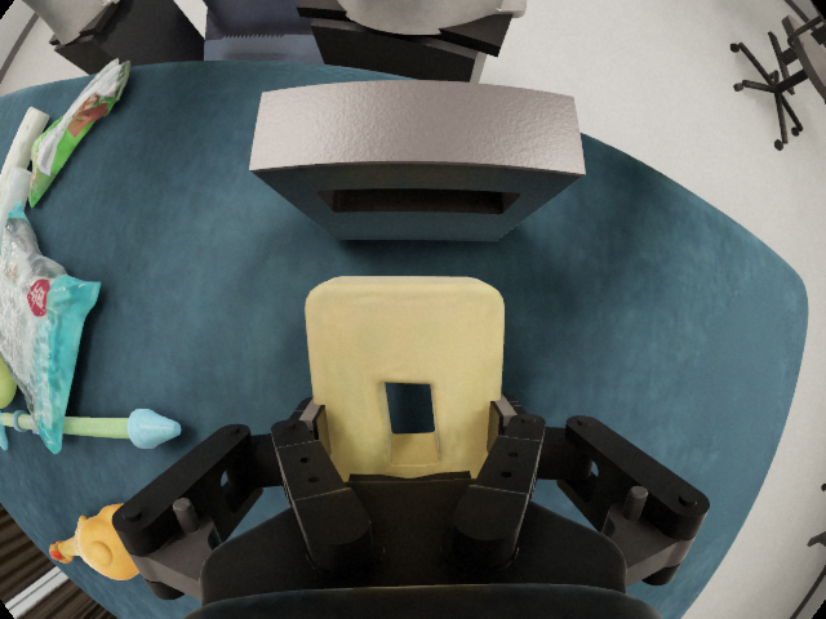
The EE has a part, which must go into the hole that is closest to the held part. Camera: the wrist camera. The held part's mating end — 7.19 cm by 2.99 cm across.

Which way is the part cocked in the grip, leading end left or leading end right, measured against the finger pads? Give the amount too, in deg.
right, 1.5°

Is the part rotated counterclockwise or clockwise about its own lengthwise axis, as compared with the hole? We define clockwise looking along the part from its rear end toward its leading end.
clockwise

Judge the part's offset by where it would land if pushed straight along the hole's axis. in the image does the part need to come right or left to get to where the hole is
right

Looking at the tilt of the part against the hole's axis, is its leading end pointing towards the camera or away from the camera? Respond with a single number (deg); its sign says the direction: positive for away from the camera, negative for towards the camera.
-9.4

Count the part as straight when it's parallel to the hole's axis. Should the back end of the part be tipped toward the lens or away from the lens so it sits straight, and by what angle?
Toward the lens, 9.4°

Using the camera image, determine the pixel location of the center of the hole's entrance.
x=418, y=201

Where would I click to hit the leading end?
x=404, y=279

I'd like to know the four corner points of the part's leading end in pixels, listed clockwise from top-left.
x=314, y=283, x=331, y=276, x=478, y=276, x=495, y=284

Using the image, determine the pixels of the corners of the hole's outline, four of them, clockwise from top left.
x=314, y=190, x=522, y=193, x=501, y=214, x=334, y=212

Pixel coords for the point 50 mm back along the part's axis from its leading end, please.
x=404, y=400

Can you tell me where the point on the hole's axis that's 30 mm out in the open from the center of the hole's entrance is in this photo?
x=417, y=278

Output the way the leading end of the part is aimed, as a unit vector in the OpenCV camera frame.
[0.01, -0.98, -0.18]

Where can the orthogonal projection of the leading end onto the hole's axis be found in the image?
x=417, y=278

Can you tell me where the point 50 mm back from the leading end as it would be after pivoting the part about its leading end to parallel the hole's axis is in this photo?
x=403, y=407

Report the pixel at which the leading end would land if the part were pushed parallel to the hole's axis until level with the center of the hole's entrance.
x=405, y=203
